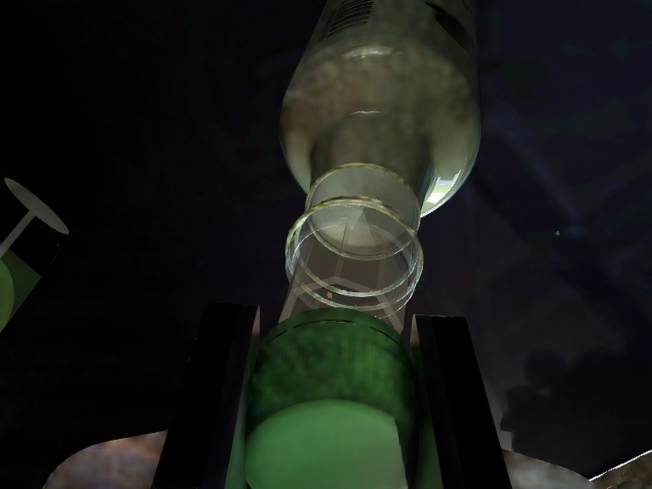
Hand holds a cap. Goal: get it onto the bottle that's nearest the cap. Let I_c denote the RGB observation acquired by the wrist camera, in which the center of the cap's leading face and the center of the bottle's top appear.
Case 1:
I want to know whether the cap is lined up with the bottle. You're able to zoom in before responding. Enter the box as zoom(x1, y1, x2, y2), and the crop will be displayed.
zoom(150, 129, 510, 489)
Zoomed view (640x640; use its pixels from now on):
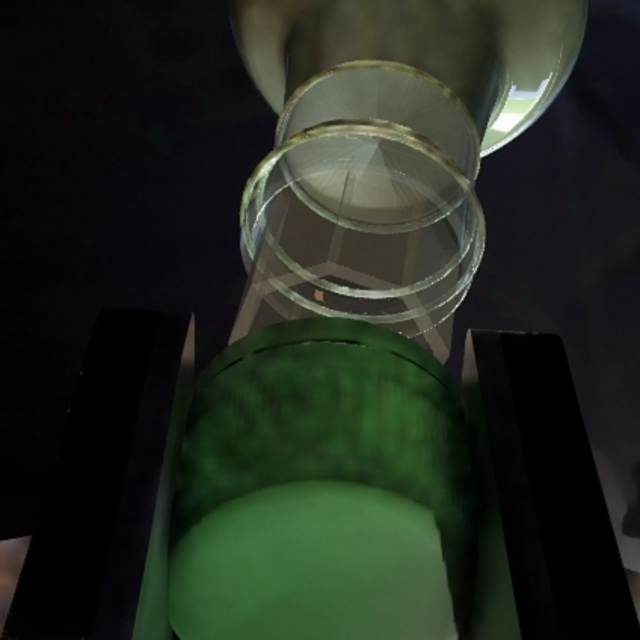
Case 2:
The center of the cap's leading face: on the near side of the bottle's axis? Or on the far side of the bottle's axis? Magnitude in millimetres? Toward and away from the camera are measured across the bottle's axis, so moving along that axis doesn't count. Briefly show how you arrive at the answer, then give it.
Leading end at (326, 433), bottle at (337, 348)
Gap along the axis ≈ 10.1 mm
Pushed straight on, it lands at (342, 354)
Its miss has a component of 4.2 px to the far side
Scale that way ≈ 7.78 px/mm
Offset = 4.2 / 7.78 = 0.5 mm
=> far side, 0.5 mm
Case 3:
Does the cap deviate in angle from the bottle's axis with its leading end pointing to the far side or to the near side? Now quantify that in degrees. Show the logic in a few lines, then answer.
If it were straight, the cap would be seen about 48° from end-on
It's seen about 40° from end-on
Its rear end leans 48 - 40 = 8° to the near side, so its leading end points to the far side
=> far side, 8°
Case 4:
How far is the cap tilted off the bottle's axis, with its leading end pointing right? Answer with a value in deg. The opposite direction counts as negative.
-6
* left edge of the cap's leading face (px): (183, 414)
